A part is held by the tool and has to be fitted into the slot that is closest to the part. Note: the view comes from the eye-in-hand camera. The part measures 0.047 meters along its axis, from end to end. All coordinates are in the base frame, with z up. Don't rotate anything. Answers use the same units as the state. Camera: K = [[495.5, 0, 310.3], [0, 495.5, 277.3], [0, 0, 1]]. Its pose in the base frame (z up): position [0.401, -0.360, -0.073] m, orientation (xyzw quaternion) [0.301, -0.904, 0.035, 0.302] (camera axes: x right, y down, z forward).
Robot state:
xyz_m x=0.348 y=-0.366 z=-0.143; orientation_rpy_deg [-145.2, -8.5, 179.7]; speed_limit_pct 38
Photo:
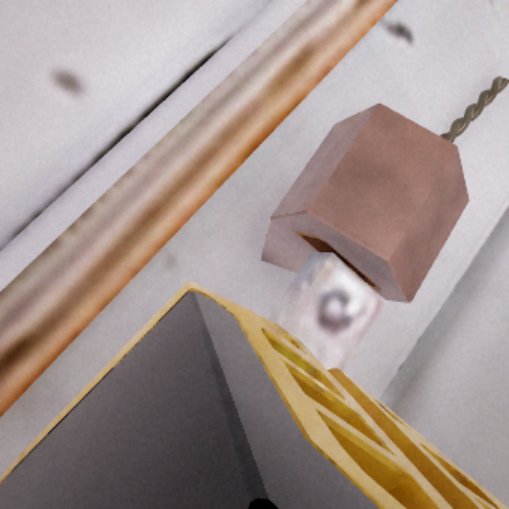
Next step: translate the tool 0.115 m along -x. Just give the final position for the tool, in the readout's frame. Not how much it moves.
x=0.233 y=-0.366 z=-0.143
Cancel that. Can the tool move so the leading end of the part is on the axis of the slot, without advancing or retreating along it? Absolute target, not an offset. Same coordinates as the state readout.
x=0.345 y=-0.366 z=-0.154
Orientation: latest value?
[-145.2, -8.5, 179.7]
